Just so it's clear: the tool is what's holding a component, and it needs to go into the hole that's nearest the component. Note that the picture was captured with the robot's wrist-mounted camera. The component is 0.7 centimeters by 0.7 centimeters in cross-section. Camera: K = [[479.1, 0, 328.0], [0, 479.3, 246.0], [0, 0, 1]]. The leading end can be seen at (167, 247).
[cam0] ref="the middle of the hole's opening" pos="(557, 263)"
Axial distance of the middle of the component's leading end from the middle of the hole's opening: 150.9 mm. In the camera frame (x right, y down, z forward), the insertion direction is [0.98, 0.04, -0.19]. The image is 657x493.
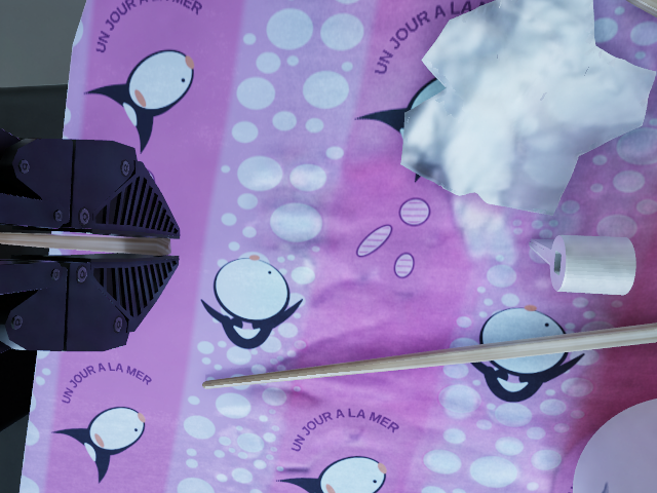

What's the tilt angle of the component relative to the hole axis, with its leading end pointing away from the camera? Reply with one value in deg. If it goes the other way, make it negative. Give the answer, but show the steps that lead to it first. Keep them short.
If it were straight, the component would be seen about 119° from end-on
It's seen about 142° from end-on
Its back end leans 142 - 119 = 23° farther from the camera, so its leading end points closer to the camera
=> -23
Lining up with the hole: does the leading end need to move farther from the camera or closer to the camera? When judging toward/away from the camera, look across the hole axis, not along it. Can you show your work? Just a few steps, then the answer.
Leading end at (167, 247), hole at (557, 263)
Gap along the axis ≈ 150.9 mm
Pushed straight in, it lands at (564, 265)
Its miss has a component of 7.4 px closer to the camera
Scale that way ≈ 0.82 px/mm
Offset = 7.4 / 0.82 = 9.0 mm
=> farther
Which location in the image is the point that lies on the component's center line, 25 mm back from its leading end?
(130, 245)
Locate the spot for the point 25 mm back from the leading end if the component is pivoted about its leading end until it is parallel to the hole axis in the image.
(112, 244)
